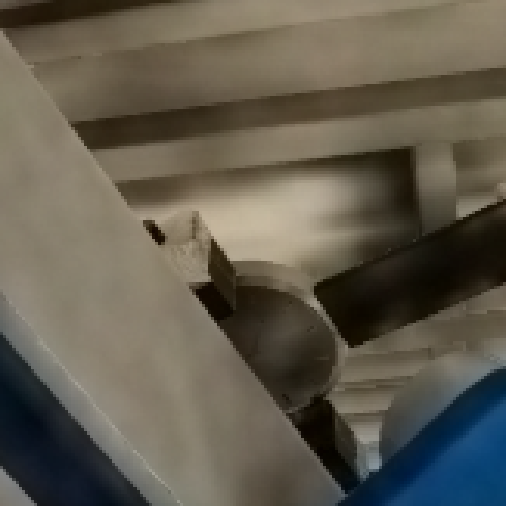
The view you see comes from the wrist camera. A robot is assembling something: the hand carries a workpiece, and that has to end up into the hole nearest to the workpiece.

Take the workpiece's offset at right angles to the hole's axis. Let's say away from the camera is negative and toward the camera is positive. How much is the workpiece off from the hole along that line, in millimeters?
+2.2 mm

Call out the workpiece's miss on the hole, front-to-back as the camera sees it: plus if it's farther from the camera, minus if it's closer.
-2.2 mm
